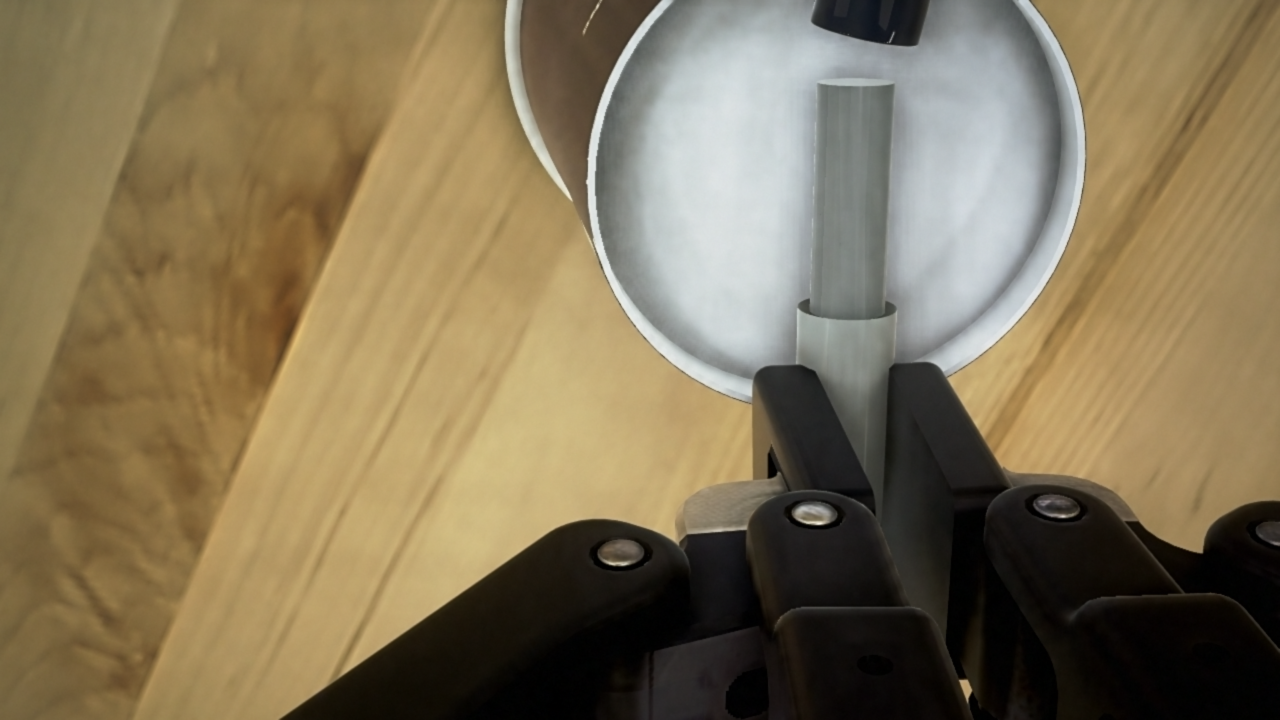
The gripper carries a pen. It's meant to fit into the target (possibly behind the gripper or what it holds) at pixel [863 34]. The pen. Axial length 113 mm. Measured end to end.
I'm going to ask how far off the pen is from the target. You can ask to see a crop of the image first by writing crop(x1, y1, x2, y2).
crop(590, 0, 1020, 430)
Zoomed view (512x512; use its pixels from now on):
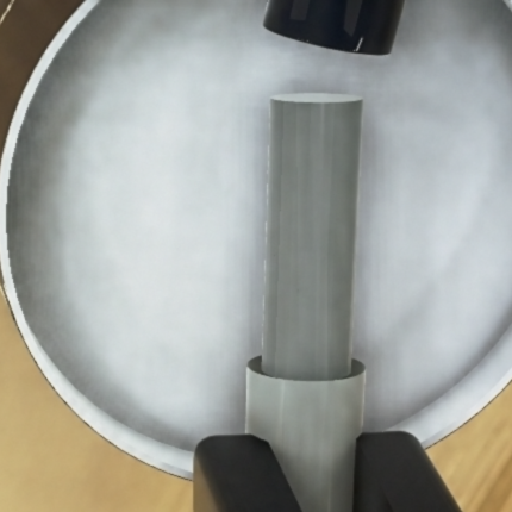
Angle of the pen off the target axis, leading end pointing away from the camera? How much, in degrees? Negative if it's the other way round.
2
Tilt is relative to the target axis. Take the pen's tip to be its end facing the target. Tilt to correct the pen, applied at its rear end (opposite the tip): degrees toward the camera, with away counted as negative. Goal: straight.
-2°
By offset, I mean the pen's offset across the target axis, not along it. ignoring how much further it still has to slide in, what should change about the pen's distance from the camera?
make it closer
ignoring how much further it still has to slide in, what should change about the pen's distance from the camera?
make it closer
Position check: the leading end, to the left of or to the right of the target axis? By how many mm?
0 mm
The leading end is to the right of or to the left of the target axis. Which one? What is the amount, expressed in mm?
0 mm
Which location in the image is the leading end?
x=316, y=97
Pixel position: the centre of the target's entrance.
x=326, y=41
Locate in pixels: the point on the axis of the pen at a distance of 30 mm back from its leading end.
x=304, y=397
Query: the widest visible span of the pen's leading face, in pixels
94 px
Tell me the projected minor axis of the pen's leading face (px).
9 px
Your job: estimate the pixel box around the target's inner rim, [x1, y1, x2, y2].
[271, 28, 380, 54]
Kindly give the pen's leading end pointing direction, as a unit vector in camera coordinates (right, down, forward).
[-0.01, -0.96, -0.29]
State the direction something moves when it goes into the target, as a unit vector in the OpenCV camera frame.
[0.19, -0.92, -0.35]
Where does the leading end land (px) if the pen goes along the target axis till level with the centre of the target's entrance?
x=330, y=39
